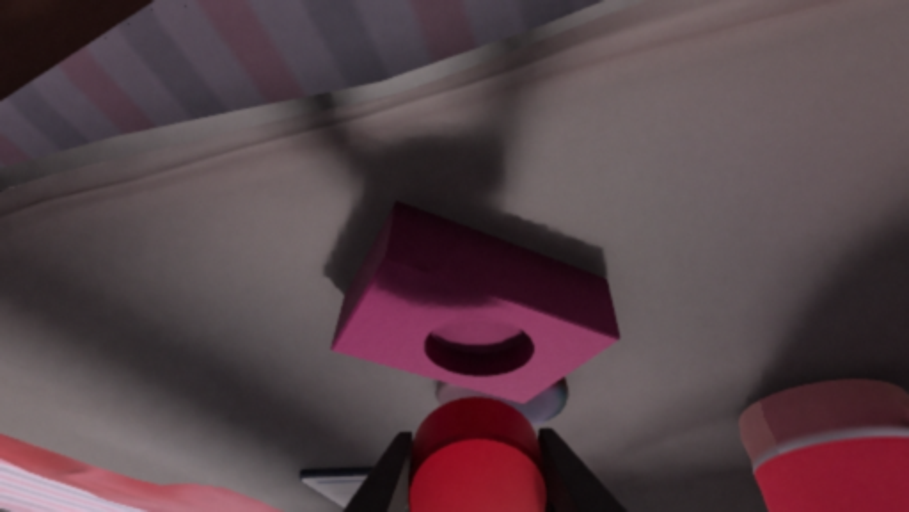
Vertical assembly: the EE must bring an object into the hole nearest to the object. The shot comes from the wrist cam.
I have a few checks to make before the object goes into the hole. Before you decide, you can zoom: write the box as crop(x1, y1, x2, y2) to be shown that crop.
crop(330, 202, 640, 512)
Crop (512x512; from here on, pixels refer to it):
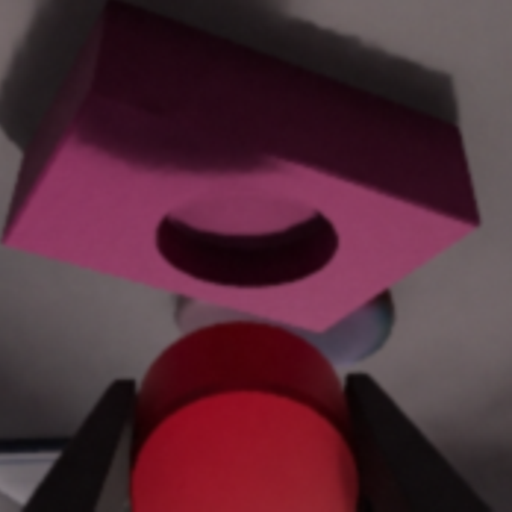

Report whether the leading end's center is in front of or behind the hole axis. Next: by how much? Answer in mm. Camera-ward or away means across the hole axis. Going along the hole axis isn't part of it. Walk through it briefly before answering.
Leading end at (240, 416), hole at (245, 243)
Gap along the axis ≈ 31.5 mm
Pushed straight in, it lands at (244, 224)
Its miss has a component of 19.2 px toward the viewer
Scale that way ≈ 3.09 px/mm
Offset = 19.2 / 3.09 = 6.2 mm
=> In front, 6.2 mm

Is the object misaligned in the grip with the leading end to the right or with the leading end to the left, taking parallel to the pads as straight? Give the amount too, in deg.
0°

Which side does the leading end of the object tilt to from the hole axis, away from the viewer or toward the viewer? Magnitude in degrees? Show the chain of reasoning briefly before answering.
If it were straight, the object would be seen about 71° from end-on
It's seen about 37° from end-on
Its rear end leans 71 - 37 = 34° toward the viewer, so its leading end points away from the viewer
=> Away, 34°

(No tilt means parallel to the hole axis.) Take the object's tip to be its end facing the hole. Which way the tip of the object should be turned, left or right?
It should be turned to the right.

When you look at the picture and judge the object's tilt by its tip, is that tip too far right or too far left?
The tip is too far left.
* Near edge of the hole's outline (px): (246, 191)
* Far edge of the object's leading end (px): (242, 504)
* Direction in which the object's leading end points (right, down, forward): [0.01, -0.24, 0.97]
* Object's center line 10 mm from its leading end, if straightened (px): (239, 493)
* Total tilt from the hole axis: 34°
